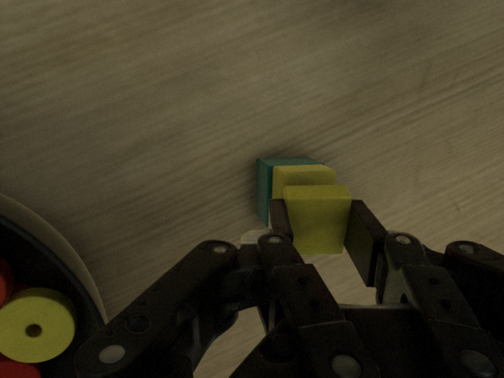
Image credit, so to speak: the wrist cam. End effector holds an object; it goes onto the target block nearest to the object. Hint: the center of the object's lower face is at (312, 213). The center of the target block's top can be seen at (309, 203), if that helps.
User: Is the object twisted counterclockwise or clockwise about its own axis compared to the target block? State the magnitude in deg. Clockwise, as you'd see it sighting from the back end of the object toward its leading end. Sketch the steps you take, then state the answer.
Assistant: Across its leading end, its midline runs from (282, 213) to (341, 212)
Matched to the target block, that would run from (282, 212) to (341, 214)
So it's rolled about 4° counterclockwise
Final answer: counterclockwise, 4°

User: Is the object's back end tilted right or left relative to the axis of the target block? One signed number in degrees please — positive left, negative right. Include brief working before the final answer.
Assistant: Leading end at (312, 213)
10 mm back along its center line: (315, 227)
If it were straight, that would be at (321, 220)
The difference has a component of 4.6 px left
At about 2.09 px/mm, that's 4.6 / 2.09 = 2.2 mm
Its back end leans asin(2.2 / 10) = 13° that way, so its leading end points right
Final answer: 13

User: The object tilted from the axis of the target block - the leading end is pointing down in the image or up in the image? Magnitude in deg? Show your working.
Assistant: Leading end at (312, 213)
10 mm back along its center line: (315, 227)
If it were straight, that would be at (321, 220)
The difference has a component of 6.4 px down in the image
At about 2.13 px/mm, that's 6.4 / 2.13 = 3.0 mm
Its back end leans asin(3.0 / 10) = 17° that way, so its leading end points up in the image
Final answer: up, 17°

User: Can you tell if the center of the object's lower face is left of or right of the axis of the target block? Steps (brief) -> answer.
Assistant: Leading end at (312, 213), target block at (309, 203)
Gap along the axis ≈ 9.0 mm
Pushed straight on, it lands at (304, 207)
Its miss has a component of 4.7 px left
Scale that way ≈ 1.91 px/mm
Offset = 4.7 / 1.91 = 2.5 mm
Final answer: left

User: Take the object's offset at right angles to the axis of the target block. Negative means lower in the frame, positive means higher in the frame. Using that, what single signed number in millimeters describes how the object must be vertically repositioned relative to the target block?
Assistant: +1.6 mm

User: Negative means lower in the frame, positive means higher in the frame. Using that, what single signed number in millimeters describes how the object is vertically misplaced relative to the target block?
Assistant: -1.6 mm

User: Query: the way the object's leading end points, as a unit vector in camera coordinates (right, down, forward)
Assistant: [-0.03, -0.55, 0.84]

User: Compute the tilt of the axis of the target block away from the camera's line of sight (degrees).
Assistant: 30°
